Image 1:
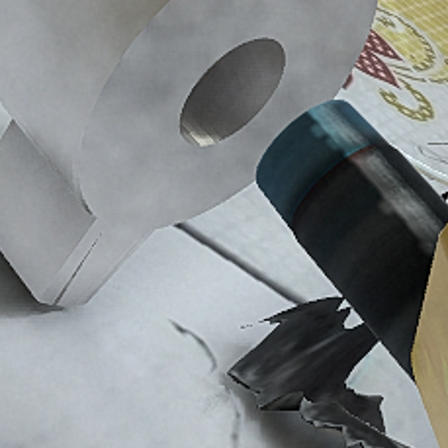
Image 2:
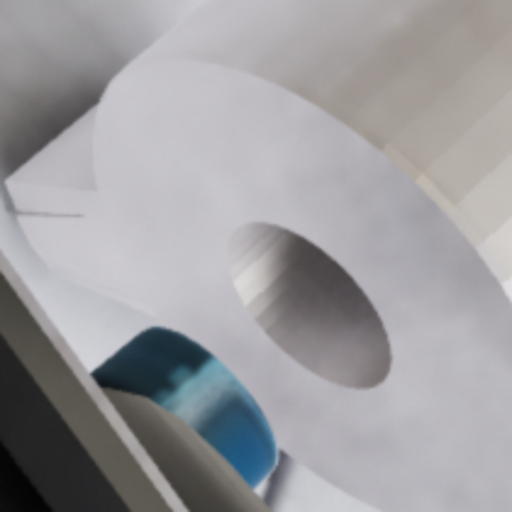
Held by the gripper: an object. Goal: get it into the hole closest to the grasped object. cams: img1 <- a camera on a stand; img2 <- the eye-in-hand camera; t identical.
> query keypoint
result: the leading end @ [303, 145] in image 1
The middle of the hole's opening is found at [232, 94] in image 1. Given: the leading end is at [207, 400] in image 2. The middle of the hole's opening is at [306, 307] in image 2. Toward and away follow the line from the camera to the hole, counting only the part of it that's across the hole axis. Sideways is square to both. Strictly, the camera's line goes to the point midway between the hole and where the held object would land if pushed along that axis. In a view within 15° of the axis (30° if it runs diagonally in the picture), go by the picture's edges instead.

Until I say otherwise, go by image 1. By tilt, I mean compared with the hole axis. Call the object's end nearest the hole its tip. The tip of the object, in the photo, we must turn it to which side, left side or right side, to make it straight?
left
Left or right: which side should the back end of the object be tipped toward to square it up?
Right
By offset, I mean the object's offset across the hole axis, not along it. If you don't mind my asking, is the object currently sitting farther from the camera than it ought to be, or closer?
closer
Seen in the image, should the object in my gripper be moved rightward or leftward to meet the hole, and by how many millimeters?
Leftward, 2.1 mm
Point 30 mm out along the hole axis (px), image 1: [379, 254]
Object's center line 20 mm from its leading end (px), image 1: [405, 263]
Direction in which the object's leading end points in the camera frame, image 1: [-0.55, -0.78, 0.31]
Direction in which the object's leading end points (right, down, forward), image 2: [0.72, -0.61, 0.33]
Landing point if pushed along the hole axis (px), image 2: [321, 293]
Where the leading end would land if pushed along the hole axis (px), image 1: [237, 74]
